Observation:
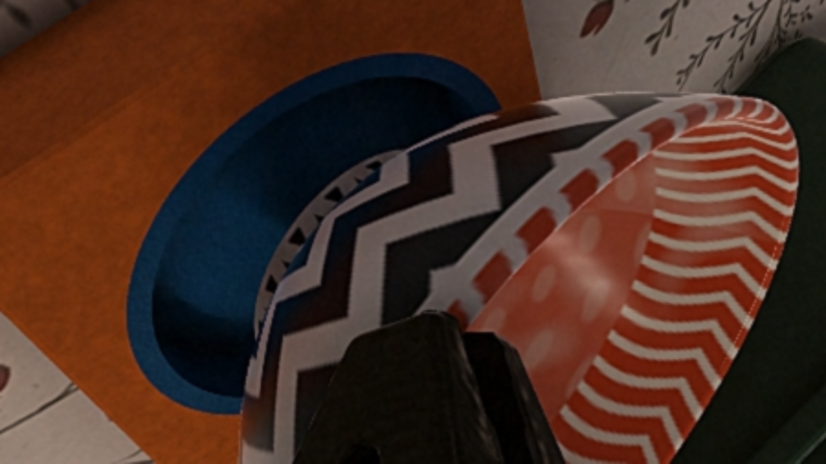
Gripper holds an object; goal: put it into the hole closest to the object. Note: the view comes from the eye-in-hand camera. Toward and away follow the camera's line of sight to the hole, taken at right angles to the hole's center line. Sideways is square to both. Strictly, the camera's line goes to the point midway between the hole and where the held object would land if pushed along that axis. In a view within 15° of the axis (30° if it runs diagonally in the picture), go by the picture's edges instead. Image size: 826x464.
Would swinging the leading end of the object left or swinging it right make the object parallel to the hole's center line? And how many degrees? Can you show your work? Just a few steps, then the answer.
Leading end at (358, 264)
50 mm back along its center line: (566, 428)
If it were straight, that would be at (528, 456)
The difference has a component of 47.2 px right
At about 6.32 px/mm, that's 47.2 / 6.32 = 7.5 mm
Its back end leans asin(7.5 / 50) = 9° that way, so its leading end points left
Final answer: right, 9 degrees

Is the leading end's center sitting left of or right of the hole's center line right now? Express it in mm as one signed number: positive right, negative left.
1.1
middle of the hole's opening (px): (336, 248)
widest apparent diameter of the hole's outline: 399 px
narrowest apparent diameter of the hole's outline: 245 px
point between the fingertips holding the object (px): (434, 338)
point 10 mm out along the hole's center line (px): (364, 280)
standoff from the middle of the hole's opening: 6.7 mm
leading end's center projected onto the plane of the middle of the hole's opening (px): (339, 242)
